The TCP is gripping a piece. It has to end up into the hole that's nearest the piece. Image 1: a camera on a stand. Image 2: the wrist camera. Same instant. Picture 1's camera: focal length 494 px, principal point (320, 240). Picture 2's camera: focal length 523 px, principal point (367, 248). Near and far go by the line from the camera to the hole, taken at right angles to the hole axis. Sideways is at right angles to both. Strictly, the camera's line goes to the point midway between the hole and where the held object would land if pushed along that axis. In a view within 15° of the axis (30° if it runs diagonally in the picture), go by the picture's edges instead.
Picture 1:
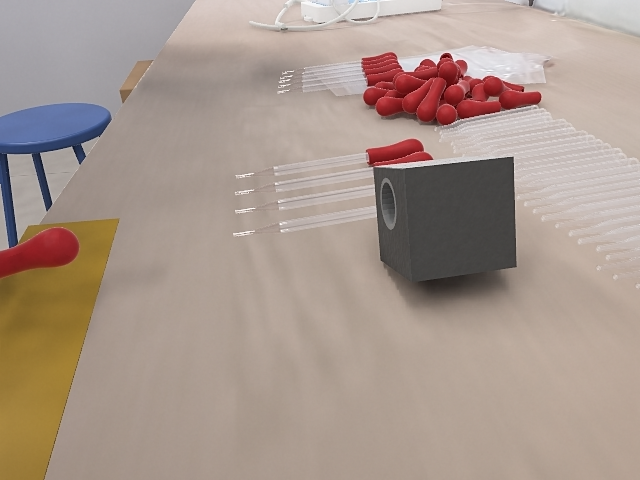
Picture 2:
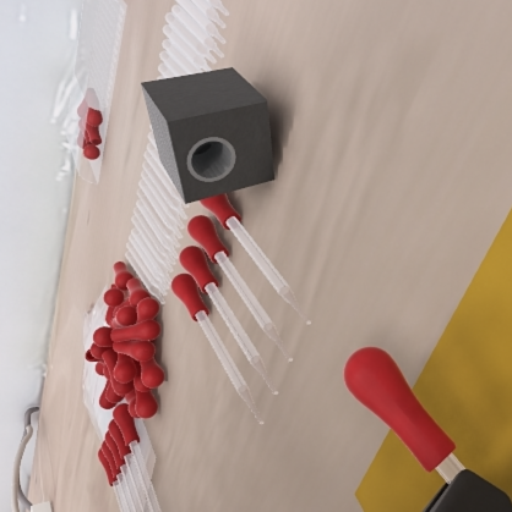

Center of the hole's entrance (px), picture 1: (388, 203)
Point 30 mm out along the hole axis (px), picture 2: (235, 192)
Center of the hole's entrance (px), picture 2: (211, 159)
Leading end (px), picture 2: (353, 353)
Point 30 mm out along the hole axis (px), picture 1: (318, 212)
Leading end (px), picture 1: (74, 241)
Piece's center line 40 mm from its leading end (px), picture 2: (449, 467)
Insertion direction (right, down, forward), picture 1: [0.98, -0.13, 0.15]
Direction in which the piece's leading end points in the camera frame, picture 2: [-0.65, -0.69, 0.32]
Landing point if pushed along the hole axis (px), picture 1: (387, 204)

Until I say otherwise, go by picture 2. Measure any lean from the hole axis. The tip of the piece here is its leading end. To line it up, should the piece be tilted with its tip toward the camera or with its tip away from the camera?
Tilt it 21° with its tip away from the camera.
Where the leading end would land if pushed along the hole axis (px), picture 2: (212, 160)
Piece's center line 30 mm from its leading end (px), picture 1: (10, 261)

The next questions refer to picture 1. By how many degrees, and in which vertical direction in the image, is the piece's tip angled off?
10° up
